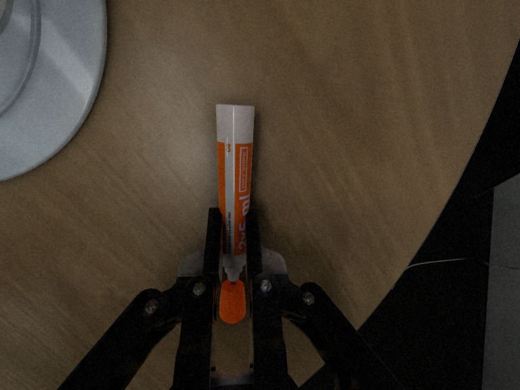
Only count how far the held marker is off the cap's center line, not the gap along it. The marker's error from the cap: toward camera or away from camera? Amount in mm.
Toward camera, 2.1 mm.
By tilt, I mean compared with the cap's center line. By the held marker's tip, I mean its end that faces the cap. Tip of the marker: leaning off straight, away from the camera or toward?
Away
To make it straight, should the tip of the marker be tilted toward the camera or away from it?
The tip should be tilted 5° toward the camera.
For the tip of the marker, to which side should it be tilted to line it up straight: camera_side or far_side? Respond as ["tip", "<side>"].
["tip", "camera_side"]
